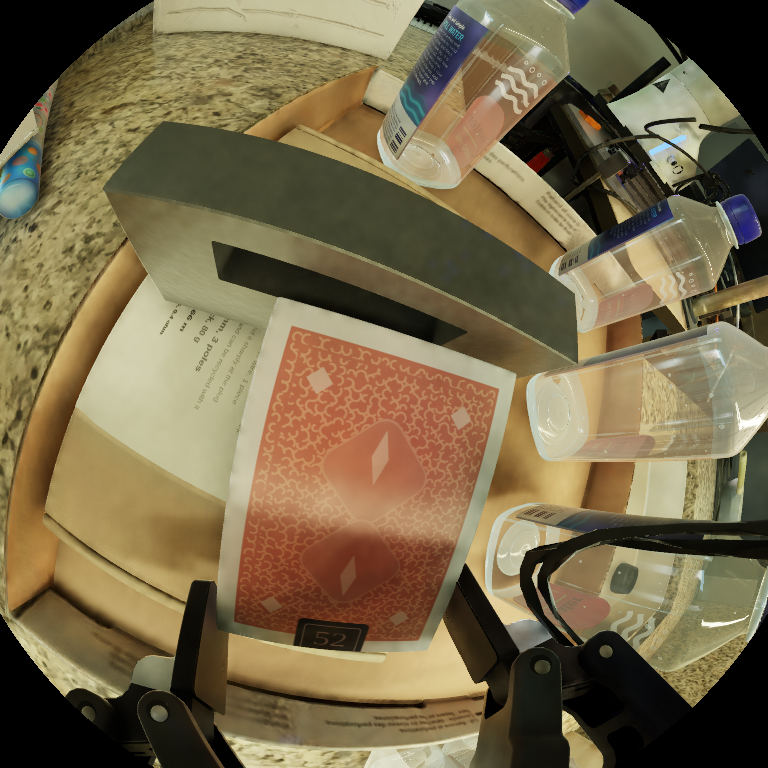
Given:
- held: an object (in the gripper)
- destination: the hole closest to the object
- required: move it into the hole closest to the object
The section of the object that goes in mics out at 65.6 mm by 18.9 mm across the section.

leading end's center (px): (400, 341)
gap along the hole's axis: 4.4 mm
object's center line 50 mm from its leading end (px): (353, 520)
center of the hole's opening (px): (337, 300)
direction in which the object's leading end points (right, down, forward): [0.25, -0.96, 0.08]
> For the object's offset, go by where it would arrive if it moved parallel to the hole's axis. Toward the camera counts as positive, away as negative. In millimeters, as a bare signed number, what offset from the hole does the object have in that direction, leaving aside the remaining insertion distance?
-6.0
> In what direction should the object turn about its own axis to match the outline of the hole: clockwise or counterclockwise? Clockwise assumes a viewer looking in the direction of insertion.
clockwise
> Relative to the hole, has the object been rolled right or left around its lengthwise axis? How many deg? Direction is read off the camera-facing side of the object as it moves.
left, 6 degrees
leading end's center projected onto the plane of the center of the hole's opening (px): (403, 326)
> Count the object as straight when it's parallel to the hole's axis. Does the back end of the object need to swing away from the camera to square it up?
No
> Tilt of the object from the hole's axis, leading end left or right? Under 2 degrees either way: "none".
none
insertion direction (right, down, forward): [0.20, -0.95, 0.24]
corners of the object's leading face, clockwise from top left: (277, 294), (518, 373), (482, 376), (282, 314)
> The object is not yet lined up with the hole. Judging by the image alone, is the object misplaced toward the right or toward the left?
Toward the right
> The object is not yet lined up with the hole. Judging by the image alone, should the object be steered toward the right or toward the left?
Toward the left
